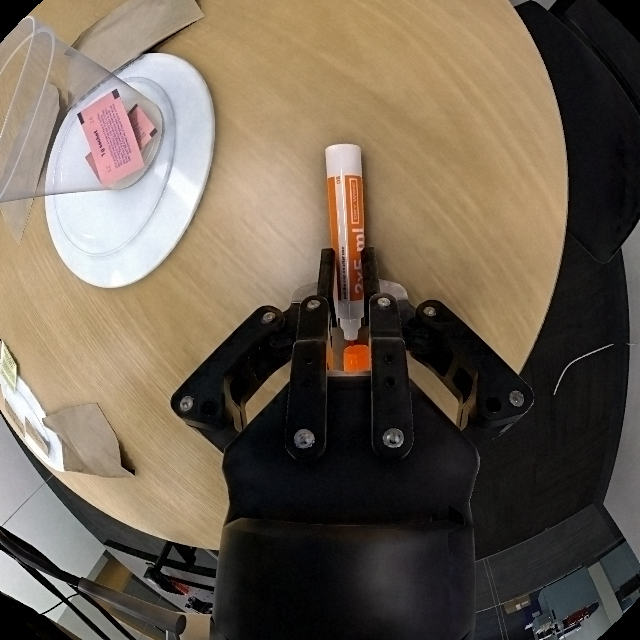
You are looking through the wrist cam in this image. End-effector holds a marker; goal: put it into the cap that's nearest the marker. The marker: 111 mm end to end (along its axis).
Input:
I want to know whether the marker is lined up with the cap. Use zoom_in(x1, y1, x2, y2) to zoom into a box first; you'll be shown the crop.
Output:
zoom_in(270, 290, 370, 390)
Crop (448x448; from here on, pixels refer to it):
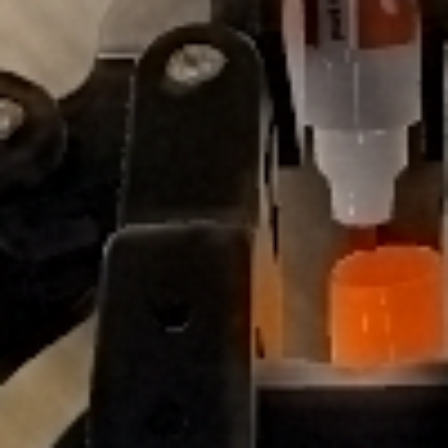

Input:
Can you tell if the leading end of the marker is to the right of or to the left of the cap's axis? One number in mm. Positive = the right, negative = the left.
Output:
-2.8

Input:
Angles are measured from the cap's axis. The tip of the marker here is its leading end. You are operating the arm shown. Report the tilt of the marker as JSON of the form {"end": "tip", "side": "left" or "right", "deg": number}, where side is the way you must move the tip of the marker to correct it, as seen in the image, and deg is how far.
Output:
{"end": "tip", "side": "right", "deg": 6}

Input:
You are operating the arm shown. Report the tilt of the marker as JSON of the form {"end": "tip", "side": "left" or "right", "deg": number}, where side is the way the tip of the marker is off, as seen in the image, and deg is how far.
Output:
{"end": "tip", "side": "left", "deg": 6}

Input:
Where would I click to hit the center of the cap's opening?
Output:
(386, 266)

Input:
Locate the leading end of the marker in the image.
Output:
(363, 256)

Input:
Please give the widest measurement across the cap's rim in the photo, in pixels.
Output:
99 px

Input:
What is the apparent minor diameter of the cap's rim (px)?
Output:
38 px

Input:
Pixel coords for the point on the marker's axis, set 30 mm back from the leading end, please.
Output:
(358, 28)

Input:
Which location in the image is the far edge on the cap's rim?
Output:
(383, 248)

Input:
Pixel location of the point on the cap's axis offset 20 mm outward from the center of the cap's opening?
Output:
(366, 118)

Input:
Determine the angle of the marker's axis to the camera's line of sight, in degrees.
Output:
68°

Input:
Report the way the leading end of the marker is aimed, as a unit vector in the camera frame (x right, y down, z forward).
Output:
[0.05, 0.96, 0.29]

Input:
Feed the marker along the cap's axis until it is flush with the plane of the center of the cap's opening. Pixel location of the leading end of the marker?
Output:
(365, 268)

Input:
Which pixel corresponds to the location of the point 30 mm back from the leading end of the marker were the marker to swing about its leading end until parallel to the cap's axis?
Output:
(330, 30)
